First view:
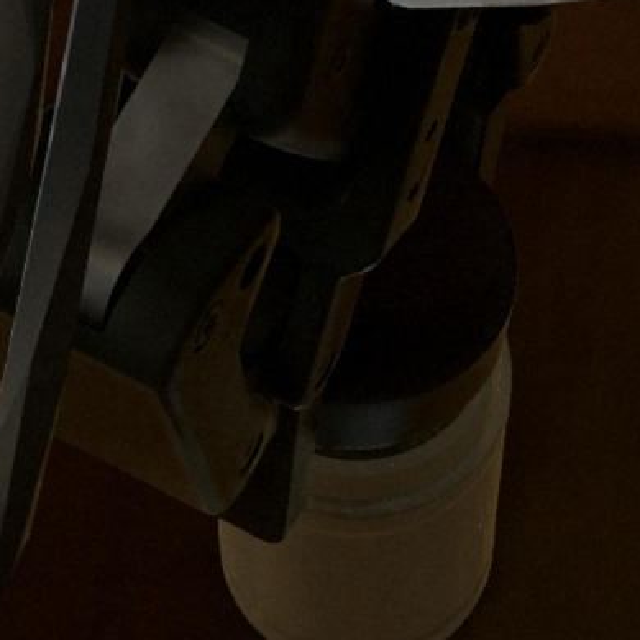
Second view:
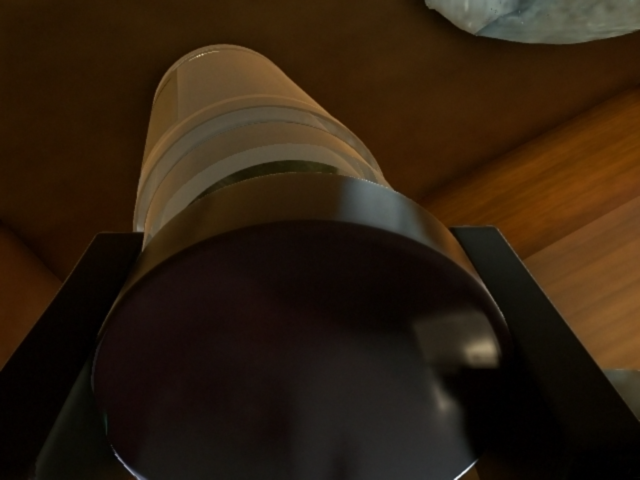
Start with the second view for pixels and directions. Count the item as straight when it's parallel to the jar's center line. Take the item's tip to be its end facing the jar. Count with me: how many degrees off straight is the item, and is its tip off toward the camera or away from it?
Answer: 4 degrees, away from the camera.
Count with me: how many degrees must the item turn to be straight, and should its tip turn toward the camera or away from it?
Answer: 4 degrees, toward the camera.
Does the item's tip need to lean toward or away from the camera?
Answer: It needs to lean toward the camera.
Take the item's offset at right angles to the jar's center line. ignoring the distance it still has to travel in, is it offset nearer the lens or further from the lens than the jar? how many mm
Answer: further from the lens, 2.7 mm
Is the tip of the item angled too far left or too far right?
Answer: Too far right
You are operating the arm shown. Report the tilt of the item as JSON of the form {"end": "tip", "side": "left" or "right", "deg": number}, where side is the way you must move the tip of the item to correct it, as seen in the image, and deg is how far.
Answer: {"end": "tip", "side": "left", "deg": 12}
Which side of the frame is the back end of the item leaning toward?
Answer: Left
